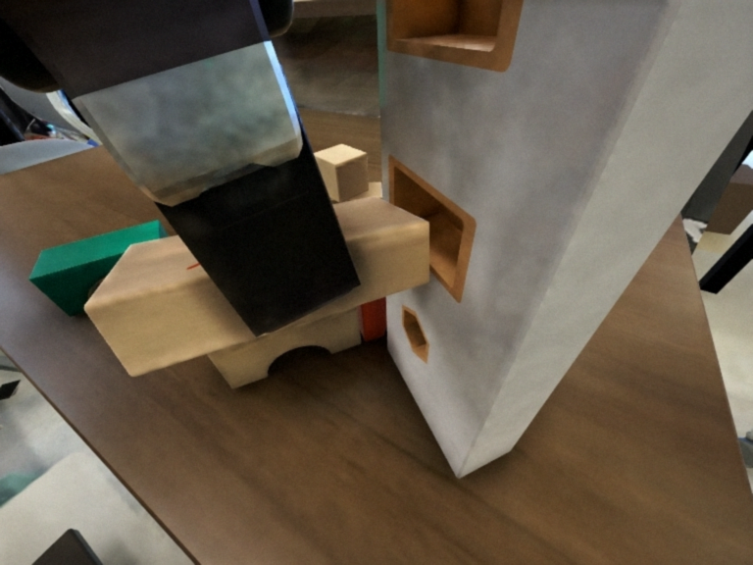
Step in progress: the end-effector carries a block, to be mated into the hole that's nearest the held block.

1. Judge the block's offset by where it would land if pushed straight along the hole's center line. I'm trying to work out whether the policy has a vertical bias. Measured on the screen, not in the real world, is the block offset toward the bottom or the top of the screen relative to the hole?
Bottom
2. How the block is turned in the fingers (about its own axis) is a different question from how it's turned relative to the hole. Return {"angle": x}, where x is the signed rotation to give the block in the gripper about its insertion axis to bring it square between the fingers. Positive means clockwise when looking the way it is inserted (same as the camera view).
{"angle": 3}
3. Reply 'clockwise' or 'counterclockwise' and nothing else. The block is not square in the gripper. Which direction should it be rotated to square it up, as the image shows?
clockwise
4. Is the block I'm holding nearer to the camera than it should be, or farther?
It's farther than it should be.
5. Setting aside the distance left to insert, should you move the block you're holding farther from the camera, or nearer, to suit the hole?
Nearer
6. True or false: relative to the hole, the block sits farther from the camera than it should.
True
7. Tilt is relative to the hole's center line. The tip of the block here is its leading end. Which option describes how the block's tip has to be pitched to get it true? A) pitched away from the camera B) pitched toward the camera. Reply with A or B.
B
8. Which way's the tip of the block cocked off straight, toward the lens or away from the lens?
Away
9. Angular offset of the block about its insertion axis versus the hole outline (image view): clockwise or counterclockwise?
counterclockwise
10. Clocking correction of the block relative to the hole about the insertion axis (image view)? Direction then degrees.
CW 12 deg
